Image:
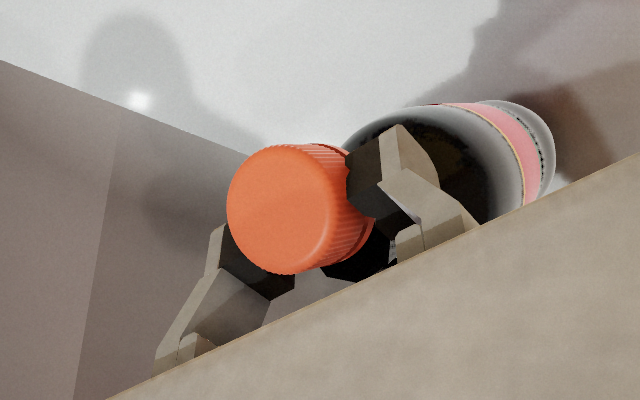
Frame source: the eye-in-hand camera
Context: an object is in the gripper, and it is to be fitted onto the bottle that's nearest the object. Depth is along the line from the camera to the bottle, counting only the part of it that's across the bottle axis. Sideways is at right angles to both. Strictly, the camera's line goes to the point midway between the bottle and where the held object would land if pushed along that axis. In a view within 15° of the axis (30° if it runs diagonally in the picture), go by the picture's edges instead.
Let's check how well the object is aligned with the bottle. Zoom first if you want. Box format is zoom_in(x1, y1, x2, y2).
zoom_in(190, 120, 460, 390)
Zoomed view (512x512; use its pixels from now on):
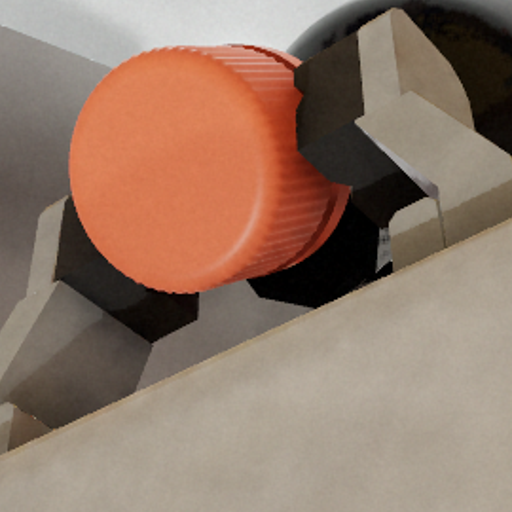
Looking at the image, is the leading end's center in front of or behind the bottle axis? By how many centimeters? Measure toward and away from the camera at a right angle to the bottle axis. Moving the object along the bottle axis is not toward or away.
Behind, 0.13 cm
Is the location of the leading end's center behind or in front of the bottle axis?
Behind
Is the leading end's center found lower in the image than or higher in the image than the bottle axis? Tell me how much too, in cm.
Higher, 1.01 cm
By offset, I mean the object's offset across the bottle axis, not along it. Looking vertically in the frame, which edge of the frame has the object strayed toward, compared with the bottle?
The top edge
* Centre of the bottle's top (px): [297, 220]
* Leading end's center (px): [248, 159]
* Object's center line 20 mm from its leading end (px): [170, 170]
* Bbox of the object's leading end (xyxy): [150, 45, 354, 273]
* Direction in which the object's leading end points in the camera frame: [0.46, -0.06, 0.89]
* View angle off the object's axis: 28 deg
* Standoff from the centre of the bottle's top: 0.31 cm
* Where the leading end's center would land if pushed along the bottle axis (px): [258, 155]
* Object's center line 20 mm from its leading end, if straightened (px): [176, 187]
